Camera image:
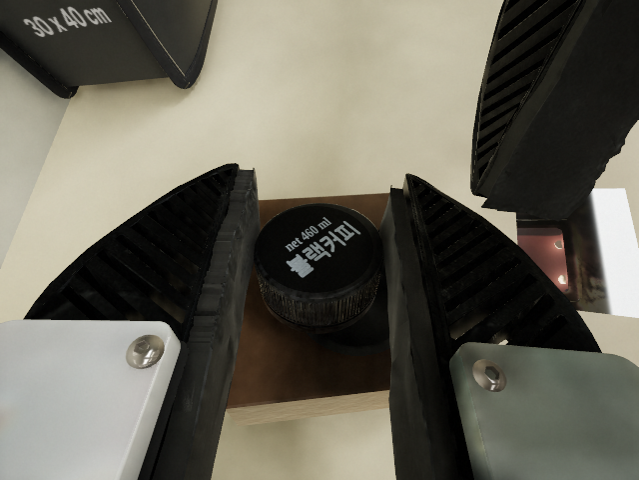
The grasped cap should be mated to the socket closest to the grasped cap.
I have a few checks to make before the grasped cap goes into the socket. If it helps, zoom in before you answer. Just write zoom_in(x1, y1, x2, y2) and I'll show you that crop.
zoom_in(120, 60, 490, 430)
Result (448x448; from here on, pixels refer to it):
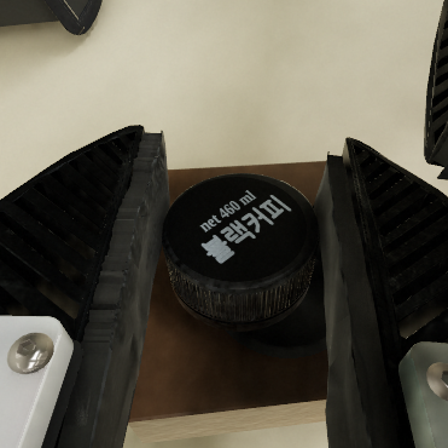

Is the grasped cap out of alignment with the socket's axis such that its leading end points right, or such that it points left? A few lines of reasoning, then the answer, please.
Leading end at (241, 268)
10 mm back along its center line: (241, 246)
If it were straight, that would be at (242, 248)
The difference has a component of 1.4 px left
At about 3.74 px/mm, that's 1.4 / 3.74 = 0.4 mm
Its back end leans asin(0.4 / 10) = 2° that way, so its leading end points right
Answer: Right

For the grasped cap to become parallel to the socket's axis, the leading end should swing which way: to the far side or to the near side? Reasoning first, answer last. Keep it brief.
If it were straight, the grasped cap would be seen about 32° from end-on
It's seen about 36° from end-on
Its back end leans 36 - 32 = 4° to the far side, so its leading end points to the near side
Answer: Far side

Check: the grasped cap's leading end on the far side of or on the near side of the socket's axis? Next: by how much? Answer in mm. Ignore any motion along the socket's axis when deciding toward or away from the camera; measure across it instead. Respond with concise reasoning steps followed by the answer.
Leading end at (241, 268), socket at (285, 280)
Gap along the axis ≈ 7.2 mm
Pushed straight in, it lands at (240, 281)
Its miss has a component of 7.3 px to the near side
Scale that way ≈ 2.92 px/mm
Offset = 7.3 / 2.92 = 2.5 mm
Answer: Near side, 2.5 mm

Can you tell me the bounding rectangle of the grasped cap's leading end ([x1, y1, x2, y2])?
[170, 217, 310, 331]

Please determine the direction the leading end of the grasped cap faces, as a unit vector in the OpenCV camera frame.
[-0.01, 0.68, 0.73]

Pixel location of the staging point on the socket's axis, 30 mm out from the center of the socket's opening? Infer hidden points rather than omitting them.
(299, 218)

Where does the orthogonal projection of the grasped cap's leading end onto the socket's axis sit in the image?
(288, 268)
